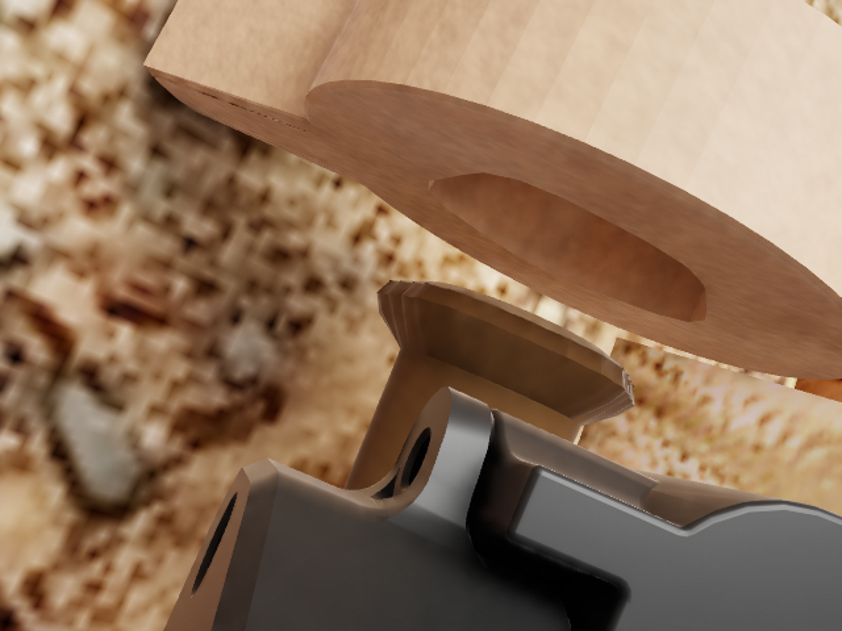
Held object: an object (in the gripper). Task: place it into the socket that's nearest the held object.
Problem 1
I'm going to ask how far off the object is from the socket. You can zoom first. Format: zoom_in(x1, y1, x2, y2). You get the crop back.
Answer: zoom_in(362, 40, 842, 520)
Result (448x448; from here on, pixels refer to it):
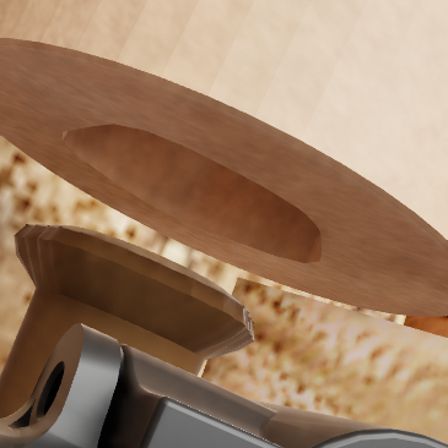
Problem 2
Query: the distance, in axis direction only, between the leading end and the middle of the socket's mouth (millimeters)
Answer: 14
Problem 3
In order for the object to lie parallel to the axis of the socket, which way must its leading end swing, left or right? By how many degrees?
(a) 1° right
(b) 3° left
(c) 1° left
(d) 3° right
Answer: d
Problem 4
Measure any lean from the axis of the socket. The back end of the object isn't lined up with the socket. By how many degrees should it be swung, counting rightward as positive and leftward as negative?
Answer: -3°
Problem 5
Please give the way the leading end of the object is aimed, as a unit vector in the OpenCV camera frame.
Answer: [0.40, -0.91, 0.10]
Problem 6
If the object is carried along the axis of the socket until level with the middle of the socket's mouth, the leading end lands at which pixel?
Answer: (178, 196)
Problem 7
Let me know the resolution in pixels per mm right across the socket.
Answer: 5.2
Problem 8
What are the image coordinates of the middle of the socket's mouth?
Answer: (193, 194)
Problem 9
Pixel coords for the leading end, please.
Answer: (148, 256)
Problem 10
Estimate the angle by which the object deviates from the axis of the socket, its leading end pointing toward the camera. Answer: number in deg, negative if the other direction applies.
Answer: 1
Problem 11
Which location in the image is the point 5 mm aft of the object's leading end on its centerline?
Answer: (138, 279)
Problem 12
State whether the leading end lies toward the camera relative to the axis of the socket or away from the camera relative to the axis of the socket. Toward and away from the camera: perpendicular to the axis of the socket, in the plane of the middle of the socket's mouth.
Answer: away
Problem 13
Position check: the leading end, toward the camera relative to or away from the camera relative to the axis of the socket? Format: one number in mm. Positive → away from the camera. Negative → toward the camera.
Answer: 7
